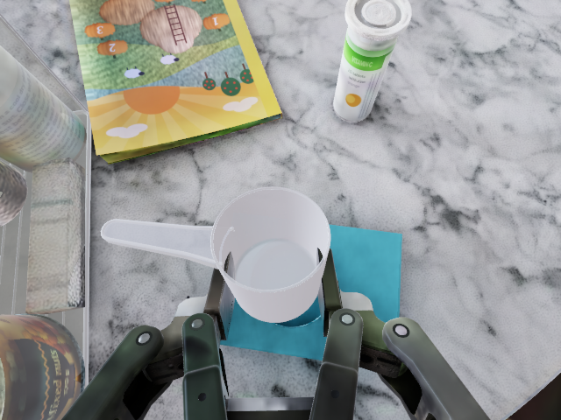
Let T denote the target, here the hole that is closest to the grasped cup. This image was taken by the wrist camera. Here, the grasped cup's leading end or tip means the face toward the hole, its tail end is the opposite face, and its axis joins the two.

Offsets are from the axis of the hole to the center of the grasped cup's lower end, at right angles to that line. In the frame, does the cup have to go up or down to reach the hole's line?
It has to go up in the frame.

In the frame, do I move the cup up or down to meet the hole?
up

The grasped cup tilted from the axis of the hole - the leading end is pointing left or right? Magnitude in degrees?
1° right

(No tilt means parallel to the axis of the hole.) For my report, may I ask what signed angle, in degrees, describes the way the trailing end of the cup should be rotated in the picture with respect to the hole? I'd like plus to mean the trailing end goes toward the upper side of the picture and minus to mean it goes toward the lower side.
-14°
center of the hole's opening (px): (291, 280)
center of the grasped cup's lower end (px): (276, 278)
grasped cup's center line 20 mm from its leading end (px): (274, 263)
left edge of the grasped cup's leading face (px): (232, 279)
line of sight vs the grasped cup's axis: 21°
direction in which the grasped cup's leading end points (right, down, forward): [0.04, 0.53, 0.85]

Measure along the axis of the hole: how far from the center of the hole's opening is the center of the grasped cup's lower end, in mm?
Can't tell exactly when looking along the axis: about 13 to 33 mm. A look from the side would settle it.
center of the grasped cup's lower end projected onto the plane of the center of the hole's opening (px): (277, 282)
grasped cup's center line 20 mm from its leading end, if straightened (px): (274, 273)
